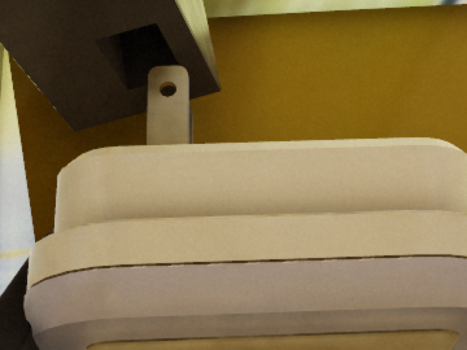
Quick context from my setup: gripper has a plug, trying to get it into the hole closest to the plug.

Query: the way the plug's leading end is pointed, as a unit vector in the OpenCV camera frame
[-0.04, -0.88, 0.48]

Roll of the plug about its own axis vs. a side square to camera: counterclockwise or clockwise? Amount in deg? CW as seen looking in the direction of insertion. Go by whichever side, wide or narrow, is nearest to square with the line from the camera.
Counterclockwise, 4 deg

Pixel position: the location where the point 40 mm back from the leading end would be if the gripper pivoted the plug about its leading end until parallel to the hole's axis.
(214, 316)

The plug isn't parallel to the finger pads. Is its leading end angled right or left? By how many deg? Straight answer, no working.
Right, 1 deg

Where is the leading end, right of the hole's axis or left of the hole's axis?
Right

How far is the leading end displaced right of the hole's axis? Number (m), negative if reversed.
0.0041

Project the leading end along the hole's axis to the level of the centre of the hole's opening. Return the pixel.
(167, 64)

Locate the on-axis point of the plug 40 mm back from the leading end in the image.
(169, 325)

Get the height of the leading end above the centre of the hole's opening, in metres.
0.0042 m

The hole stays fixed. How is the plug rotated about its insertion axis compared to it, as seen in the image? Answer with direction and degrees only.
clockwise 11 degrees

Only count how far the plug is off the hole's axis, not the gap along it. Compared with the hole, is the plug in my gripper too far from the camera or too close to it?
It's too far from the camera.

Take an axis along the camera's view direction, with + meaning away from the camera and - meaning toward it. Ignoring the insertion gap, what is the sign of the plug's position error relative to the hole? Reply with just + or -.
+

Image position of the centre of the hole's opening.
(141, 58)

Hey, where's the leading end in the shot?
(171, 85)

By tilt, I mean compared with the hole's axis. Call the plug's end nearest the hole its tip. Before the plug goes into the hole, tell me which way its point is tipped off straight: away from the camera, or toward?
Toward

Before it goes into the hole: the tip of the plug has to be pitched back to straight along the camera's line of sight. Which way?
Away from the lens

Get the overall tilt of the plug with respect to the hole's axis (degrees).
10 deg
